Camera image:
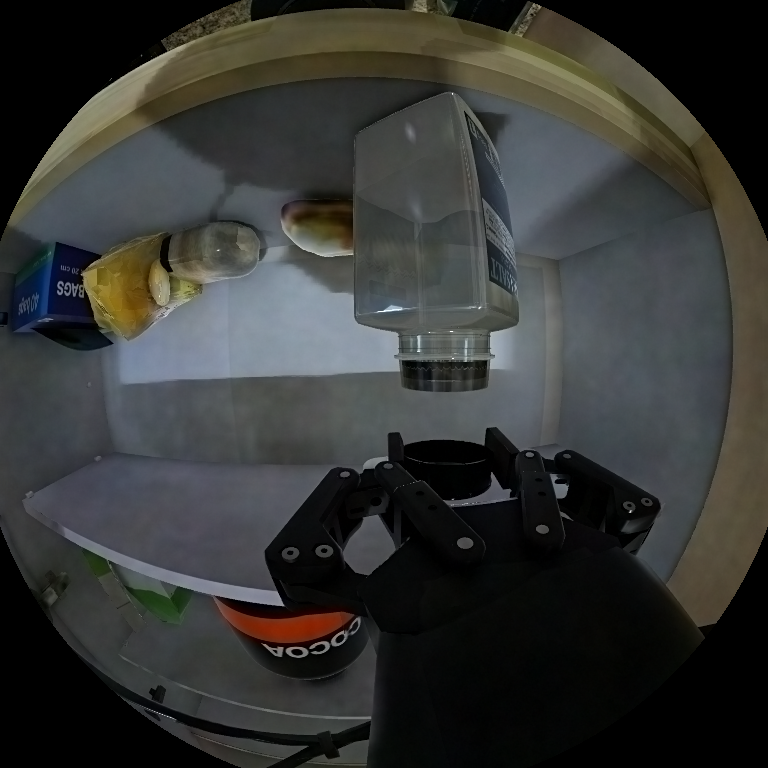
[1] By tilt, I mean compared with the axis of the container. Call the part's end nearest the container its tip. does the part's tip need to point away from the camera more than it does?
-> no
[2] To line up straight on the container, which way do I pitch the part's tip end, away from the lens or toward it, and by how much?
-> Toward the lens, 6°
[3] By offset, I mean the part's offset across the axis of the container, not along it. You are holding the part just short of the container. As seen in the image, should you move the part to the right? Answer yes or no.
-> No
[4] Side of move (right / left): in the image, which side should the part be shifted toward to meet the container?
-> Left
